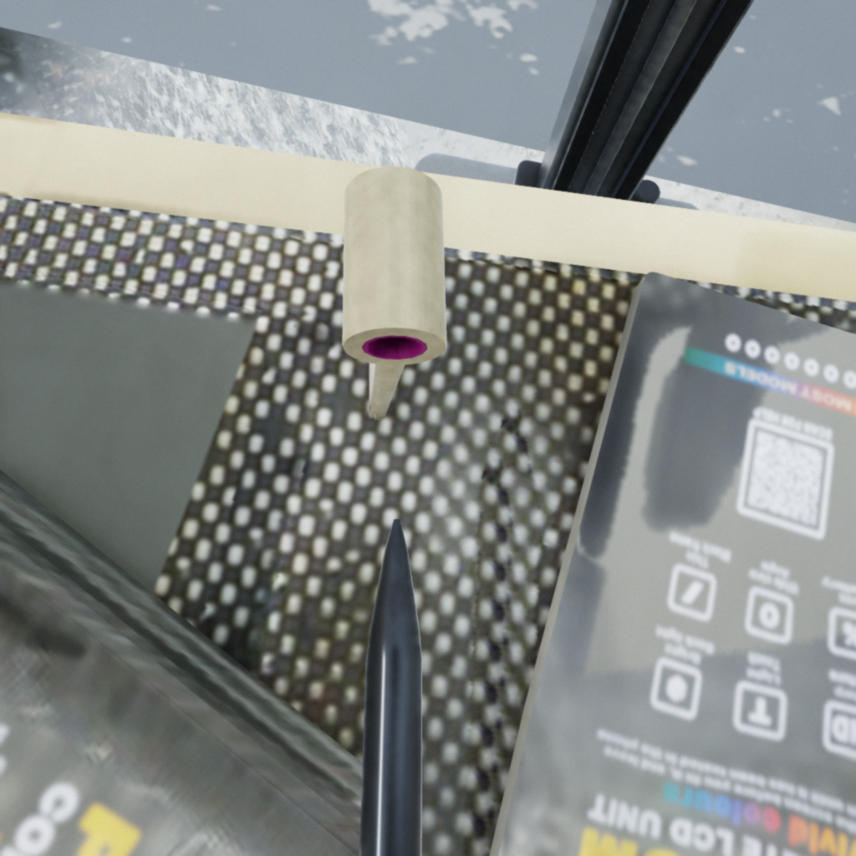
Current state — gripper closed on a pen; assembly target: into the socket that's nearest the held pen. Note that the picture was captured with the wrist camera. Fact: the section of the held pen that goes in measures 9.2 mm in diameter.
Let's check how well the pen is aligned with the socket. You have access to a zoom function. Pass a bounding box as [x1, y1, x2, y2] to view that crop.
[160, 270, 590, 700]
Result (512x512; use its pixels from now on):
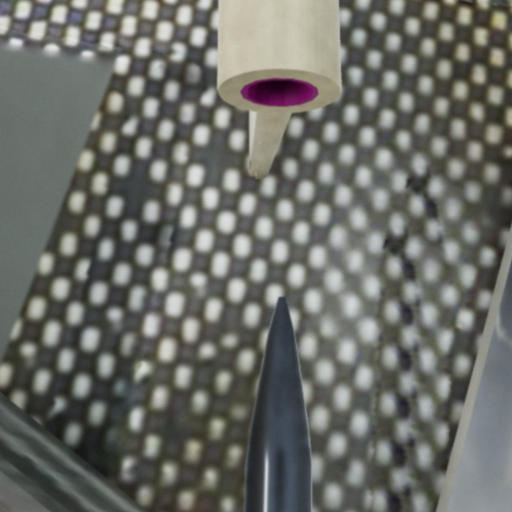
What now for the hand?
Tilt the pen's rear end 5.7° to the far side, pivoting on its leading end. Move the pen 6.3 mm to the near side. Then push it straight in.
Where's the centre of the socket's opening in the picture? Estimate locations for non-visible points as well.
[279, 93]
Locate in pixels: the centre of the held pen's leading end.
[282, 297]
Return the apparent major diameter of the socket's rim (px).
68 px
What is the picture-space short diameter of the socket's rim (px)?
24 px
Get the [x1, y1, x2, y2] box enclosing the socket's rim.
[245, 80, 313, 104]
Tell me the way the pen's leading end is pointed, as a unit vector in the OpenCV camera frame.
[0.00, -0.95, 0.32]
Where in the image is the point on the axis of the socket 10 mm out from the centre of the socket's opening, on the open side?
[280, 158]
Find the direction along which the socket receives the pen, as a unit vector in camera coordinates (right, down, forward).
[-0.02, -0.97, 0.22]
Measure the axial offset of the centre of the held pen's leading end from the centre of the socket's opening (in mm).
29.6 mm
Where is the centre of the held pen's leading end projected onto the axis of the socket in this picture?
[281, 294]
